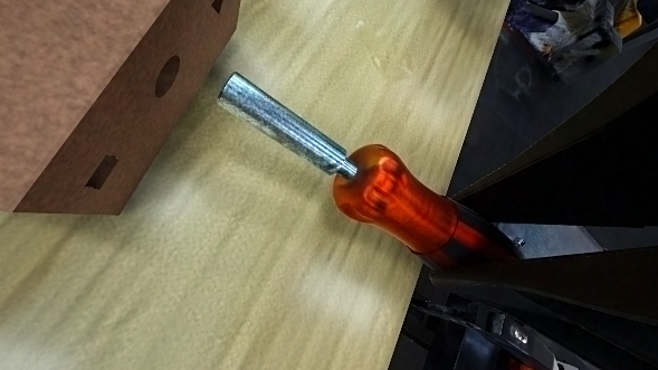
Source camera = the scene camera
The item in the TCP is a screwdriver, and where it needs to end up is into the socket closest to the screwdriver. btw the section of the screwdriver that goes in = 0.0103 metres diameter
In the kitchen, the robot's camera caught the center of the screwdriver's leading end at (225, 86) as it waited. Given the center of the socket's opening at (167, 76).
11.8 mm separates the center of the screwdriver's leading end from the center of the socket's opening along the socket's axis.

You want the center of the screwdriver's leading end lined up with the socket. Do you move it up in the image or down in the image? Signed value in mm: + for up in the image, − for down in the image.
-5.2
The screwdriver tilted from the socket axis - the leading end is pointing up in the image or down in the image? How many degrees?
up, 3°
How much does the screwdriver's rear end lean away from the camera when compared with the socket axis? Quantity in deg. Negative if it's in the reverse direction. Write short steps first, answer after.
If it were straight, the screwdriver would be seen about 82° from end-on
It's seen about 87° from end-on
Its rear end leans 87 - 82 = 5° away from the camera, so its leading end points toward the camera
So: +5
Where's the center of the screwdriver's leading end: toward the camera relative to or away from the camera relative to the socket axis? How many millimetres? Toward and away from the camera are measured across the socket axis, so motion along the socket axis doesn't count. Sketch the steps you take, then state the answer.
Leading end at (225, 86), socket at (167, 76)
Gap along the axis ≈ 11.8 mm
Pushed straight in, it lands at (181, 60)
Its miss has a component of 5.0 px away from the camera
Scale that way ≈ 1.38 px/mm
Offset = 5.0 / 1.38 = 3.6 mm
So: away, 3.6 mm
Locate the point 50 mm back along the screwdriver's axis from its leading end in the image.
(358, 176)
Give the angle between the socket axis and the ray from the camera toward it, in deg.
73°
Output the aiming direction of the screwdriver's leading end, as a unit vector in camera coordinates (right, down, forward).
[-0.78, -0.47, -0.41]
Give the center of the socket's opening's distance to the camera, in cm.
8.1 cm
